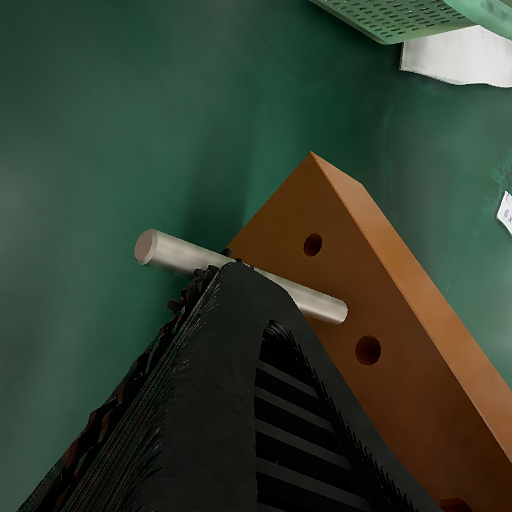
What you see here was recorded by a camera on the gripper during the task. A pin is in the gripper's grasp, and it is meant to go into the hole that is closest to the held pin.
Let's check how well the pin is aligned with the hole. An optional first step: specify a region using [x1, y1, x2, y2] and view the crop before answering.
[250, 270, 400, 420]
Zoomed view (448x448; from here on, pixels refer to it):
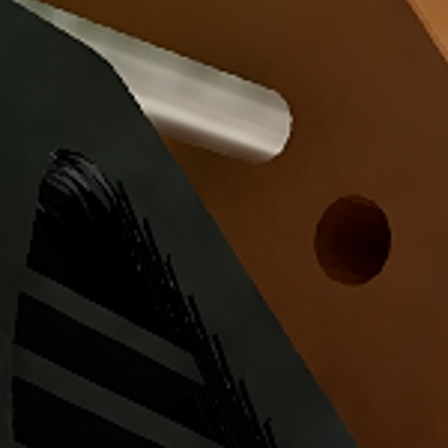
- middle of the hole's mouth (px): (351, 240)
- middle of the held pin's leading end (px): (262, 127)
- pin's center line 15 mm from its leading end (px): (147, 87)
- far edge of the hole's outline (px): (315, 228)
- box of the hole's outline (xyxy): [314, 195, 391, 286]
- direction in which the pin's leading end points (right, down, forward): [0.69, 0.28, 0.67]
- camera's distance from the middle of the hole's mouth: 12.3 cm
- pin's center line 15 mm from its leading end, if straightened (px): (136, 85)
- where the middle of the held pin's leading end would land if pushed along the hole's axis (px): (375, 164)
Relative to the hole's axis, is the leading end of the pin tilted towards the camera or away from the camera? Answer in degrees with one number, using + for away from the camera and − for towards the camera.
4
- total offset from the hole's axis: 7.0 mm
